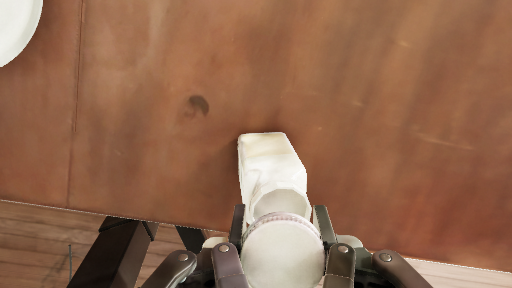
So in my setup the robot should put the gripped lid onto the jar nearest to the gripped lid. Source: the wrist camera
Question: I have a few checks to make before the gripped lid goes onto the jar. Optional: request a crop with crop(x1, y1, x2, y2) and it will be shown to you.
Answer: crop(160, 98, 350, 288)
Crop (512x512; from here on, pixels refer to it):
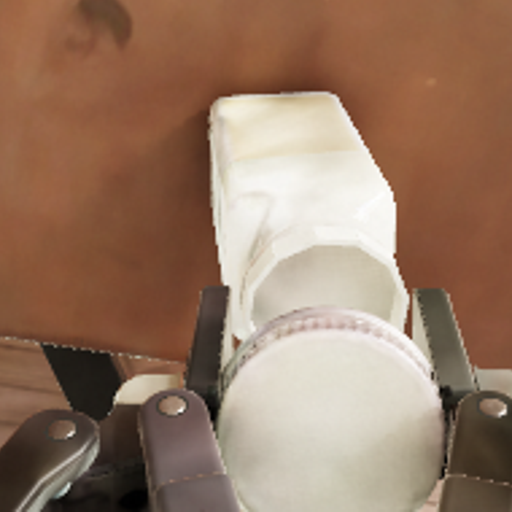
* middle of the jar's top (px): [326, 313]
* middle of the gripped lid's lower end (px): [327, 417]
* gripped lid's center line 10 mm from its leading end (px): [330, 440]
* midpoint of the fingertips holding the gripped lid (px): [323, 319]
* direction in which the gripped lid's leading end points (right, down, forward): [0.01, -0.10, 0.99]
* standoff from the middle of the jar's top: 36.5 mm
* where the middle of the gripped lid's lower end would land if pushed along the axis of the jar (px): [301, 317]
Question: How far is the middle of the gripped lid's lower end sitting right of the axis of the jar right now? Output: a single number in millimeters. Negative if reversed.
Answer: -5.8
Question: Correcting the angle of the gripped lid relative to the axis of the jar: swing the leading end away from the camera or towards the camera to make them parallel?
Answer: towards
